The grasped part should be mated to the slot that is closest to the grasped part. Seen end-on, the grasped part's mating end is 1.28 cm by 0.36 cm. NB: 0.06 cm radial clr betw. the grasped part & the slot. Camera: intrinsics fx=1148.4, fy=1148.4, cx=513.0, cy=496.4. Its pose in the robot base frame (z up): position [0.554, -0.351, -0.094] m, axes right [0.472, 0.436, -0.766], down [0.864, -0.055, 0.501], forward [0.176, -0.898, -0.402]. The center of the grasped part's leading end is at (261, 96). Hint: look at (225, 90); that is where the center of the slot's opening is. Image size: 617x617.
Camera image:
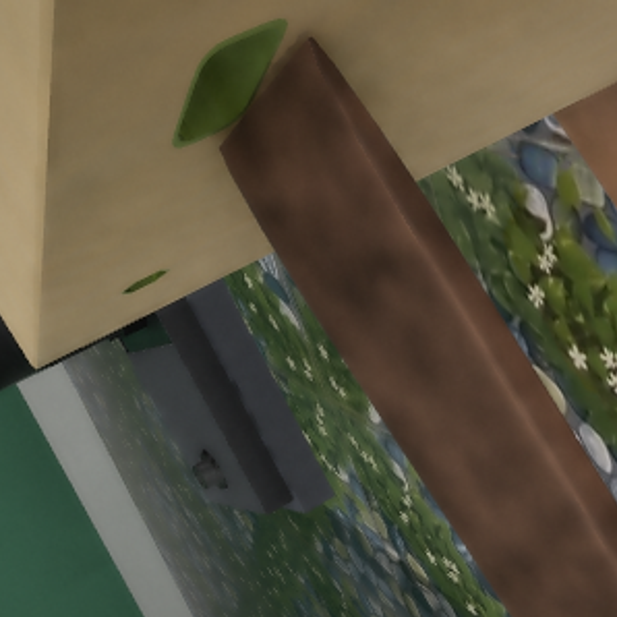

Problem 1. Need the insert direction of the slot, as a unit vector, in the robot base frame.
[-1.00, -0.02, 0.00]
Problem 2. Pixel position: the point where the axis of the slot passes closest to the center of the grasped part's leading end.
(232, 103)
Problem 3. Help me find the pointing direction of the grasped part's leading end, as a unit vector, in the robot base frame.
[-1.00, -0.04, 0.05]
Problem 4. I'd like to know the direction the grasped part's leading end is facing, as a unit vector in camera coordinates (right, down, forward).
[-0.53, -0.83, -0.16]
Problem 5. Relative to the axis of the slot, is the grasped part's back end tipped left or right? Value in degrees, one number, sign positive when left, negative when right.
-3
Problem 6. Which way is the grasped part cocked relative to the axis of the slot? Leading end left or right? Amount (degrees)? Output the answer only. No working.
Left, 3°
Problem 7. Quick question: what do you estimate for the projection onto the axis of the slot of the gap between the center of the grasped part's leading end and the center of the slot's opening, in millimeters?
1 mm
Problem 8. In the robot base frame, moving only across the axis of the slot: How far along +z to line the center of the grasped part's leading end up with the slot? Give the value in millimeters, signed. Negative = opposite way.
2
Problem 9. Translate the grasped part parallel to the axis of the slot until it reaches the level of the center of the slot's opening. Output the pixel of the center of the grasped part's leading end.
(254, 82)
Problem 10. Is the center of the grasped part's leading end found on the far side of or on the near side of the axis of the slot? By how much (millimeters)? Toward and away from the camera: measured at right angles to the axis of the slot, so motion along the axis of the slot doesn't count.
Far side, 2 mm
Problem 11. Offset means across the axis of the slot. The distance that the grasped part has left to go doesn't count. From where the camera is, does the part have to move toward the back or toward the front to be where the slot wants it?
front
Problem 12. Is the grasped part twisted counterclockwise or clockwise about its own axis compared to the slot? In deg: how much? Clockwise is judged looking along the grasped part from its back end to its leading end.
Clockwise, 16°
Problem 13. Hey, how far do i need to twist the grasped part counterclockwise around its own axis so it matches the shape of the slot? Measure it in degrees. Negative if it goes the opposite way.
16
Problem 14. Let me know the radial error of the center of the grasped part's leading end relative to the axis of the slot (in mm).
2 mm
